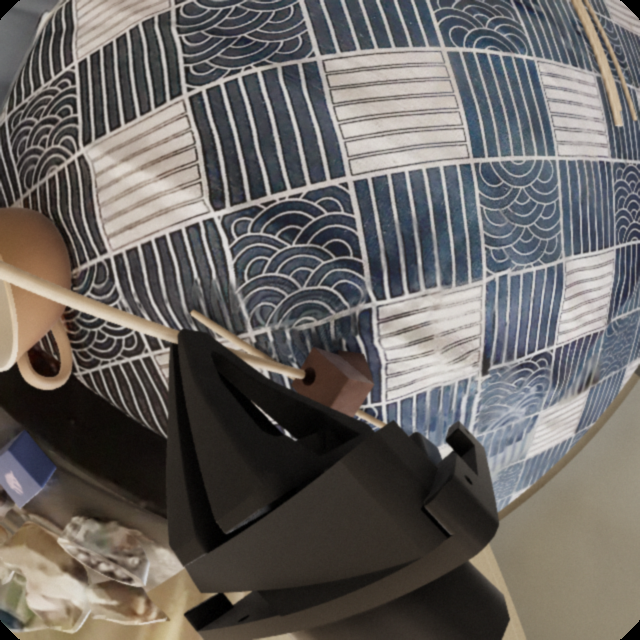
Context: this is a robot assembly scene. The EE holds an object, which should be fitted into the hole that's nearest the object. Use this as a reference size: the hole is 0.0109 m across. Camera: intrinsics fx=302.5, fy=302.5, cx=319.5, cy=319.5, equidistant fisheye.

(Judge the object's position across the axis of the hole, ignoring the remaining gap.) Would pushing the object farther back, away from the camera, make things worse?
Yes

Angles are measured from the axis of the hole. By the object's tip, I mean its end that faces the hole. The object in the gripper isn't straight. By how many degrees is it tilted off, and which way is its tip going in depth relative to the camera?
7°, tip away from the camera

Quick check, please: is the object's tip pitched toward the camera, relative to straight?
No

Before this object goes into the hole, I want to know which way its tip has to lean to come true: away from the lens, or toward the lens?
Toward the lens
